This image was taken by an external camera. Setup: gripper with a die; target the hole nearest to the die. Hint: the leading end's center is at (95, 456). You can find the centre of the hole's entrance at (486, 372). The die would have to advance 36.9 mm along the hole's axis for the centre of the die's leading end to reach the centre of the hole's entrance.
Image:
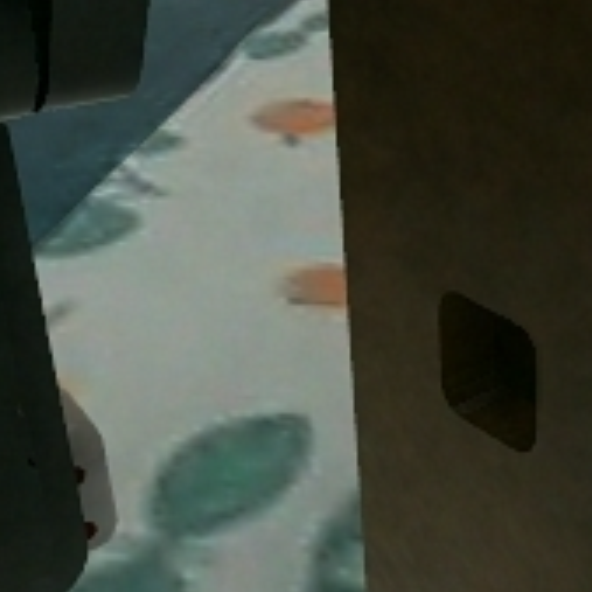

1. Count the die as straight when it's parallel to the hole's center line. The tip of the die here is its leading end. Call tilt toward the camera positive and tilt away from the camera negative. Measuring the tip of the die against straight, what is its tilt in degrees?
+8°

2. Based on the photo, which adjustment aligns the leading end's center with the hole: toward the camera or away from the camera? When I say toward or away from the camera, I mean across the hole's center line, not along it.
toward

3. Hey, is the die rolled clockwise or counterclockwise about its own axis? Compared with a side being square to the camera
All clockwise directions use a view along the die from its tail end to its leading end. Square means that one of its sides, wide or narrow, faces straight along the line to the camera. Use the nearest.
clockwise

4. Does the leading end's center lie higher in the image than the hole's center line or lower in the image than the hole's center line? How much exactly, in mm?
higher, 6.9 mm

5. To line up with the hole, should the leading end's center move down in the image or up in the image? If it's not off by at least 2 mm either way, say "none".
down

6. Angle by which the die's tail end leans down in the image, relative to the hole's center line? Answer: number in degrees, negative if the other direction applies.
-6

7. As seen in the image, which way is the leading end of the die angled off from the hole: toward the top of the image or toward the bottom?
bottom
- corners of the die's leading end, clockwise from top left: (60, 367), (109, 428), (131, 546), (83, 481)
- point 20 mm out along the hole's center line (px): (318, 448)
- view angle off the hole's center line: 55 deg
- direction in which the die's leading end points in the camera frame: [0.80, -0.30, 0.51]
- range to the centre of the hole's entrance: 14.0 cm
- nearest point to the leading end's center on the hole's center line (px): (149, 524)
